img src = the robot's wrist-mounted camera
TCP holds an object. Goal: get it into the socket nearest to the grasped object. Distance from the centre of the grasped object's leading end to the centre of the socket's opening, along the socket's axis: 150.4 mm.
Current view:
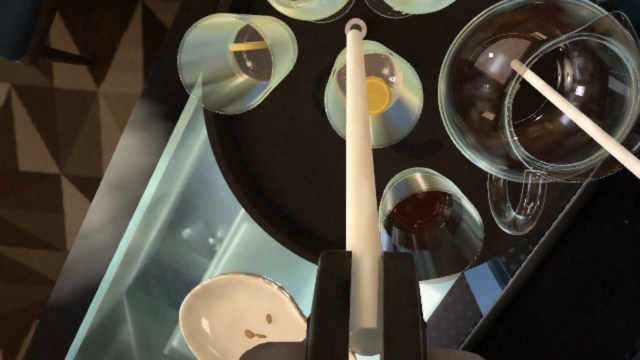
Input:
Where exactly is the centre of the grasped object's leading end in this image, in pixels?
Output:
x=354, y=37

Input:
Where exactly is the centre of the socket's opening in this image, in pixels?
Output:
x=355, y=29

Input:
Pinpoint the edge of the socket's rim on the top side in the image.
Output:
x=356, y=23

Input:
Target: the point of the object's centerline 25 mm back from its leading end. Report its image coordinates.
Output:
x=355, y=52

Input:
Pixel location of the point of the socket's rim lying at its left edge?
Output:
x=349, y=29

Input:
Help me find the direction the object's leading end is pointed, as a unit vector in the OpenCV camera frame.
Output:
[0.04, -0.51, 0.86]

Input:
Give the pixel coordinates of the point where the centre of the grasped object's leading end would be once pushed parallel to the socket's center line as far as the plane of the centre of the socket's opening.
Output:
x=354, y=29

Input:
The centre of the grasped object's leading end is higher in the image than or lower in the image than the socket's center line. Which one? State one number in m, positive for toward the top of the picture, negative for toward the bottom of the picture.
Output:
0.0005

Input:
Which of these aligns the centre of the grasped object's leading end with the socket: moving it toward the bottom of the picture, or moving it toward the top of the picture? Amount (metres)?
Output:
0.0005 m down

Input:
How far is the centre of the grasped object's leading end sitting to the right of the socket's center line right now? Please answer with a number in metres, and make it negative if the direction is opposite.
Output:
-0.0008

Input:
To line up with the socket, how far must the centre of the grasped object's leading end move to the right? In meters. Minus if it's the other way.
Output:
0.0008

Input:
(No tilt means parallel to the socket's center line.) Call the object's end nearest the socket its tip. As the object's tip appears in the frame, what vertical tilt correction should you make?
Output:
Tip tilted down

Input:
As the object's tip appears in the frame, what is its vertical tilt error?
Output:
Tip tilted up

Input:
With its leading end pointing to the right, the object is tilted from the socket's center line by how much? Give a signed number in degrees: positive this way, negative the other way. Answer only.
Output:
-1
